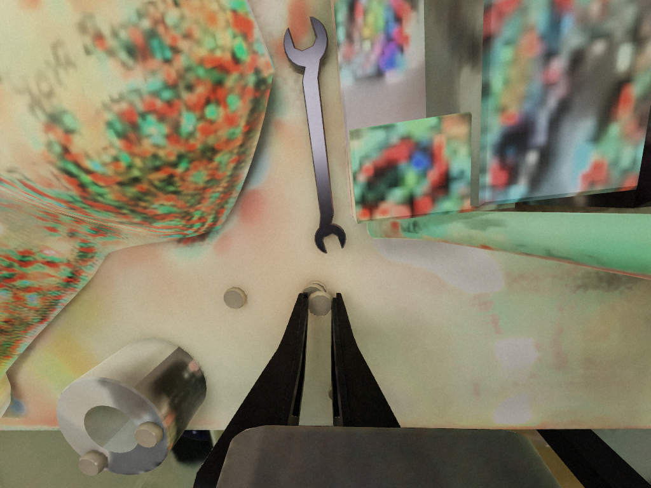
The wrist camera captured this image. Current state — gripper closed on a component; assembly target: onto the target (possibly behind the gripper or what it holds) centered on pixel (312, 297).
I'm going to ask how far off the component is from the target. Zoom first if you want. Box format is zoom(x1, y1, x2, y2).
zoom(270, 240, 370, 340)
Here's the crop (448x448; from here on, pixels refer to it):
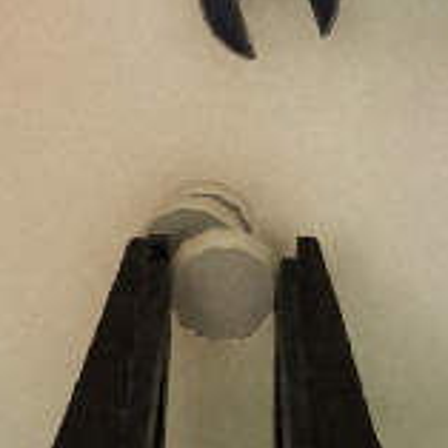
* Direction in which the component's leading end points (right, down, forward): [-0.01, -0.22, 0.98]
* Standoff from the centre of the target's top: 3.0 mm
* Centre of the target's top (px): [189, 255]
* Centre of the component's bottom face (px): [224, 278]
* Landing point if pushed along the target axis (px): [226, 268]
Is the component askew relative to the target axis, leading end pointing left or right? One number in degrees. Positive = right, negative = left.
-5
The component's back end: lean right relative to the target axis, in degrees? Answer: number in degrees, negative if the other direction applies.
+5
